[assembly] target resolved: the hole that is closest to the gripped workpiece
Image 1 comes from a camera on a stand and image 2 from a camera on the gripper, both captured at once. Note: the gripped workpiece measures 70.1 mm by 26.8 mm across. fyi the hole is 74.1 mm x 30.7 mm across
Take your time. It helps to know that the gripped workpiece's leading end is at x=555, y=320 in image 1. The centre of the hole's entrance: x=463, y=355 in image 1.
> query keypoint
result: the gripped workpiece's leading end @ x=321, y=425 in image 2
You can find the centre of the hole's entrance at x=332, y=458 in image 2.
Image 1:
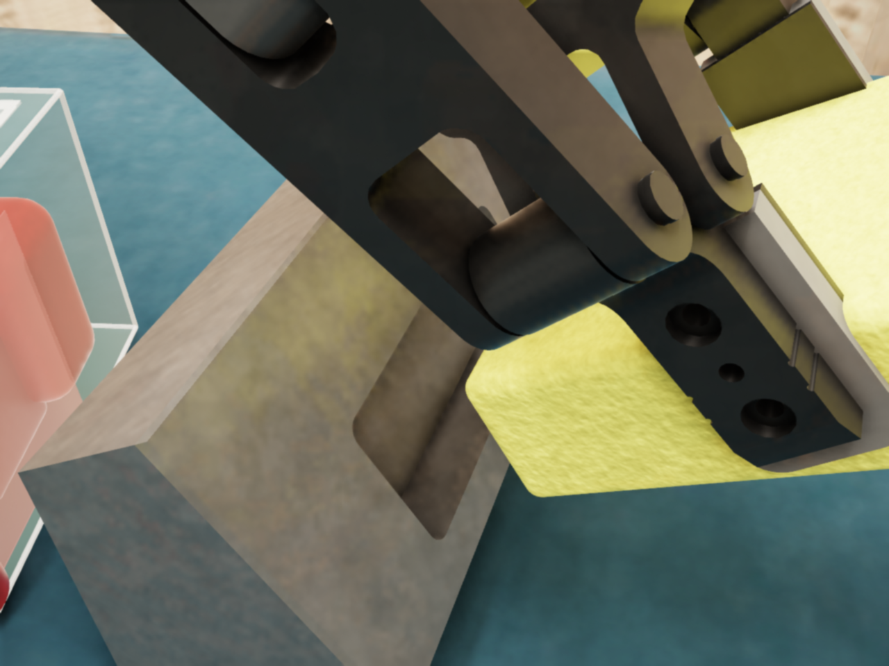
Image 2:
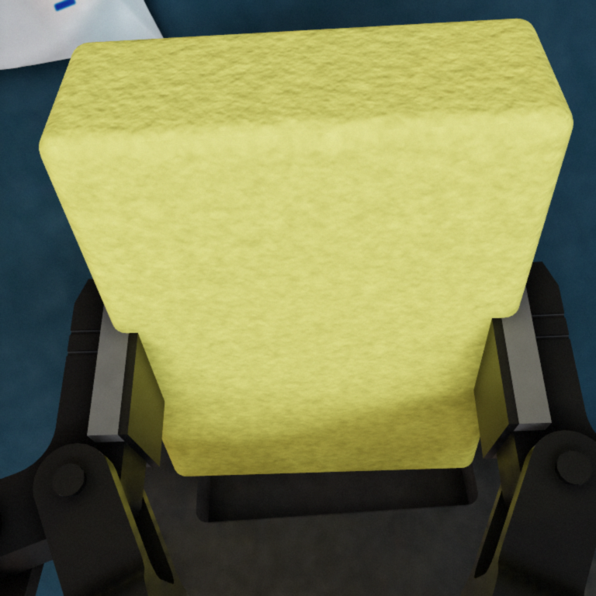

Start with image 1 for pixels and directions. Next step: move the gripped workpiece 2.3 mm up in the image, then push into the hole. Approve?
No. That move goes the wrong way. Move the gripped workpiece 2.3 mm down in the image. Then push it straight in.
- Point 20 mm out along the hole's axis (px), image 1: x=547, y=335
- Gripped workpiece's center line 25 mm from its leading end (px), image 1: x=678, y=293
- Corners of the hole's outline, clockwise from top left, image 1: x=482, y=200, x=545, y=303, x=440, y=547, x=347, y=430
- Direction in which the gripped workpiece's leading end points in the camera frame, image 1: [-0.79, 0.18, 0.59]
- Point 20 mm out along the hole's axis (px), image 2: x=328, y=423
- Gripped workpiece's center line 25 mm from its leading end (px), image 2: x=318, y=369
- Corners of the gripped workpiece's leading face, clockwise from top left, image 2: x=187, y=386, x=455, y=376, x=472, y=470, x=176, y=479
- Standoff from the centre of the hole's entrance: 22.1 mm
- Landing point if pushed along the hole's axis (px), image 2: x=326, y=464
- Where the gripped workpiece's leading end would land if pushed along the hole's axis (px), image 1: x=462, y=344

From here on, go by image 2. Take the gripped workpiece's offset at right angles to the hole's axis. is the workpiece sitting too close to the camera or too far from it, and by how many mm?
too close to the camera, 1.6 mm

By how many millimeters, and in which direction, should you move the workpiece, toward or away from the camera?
1.6 mm away from the camera
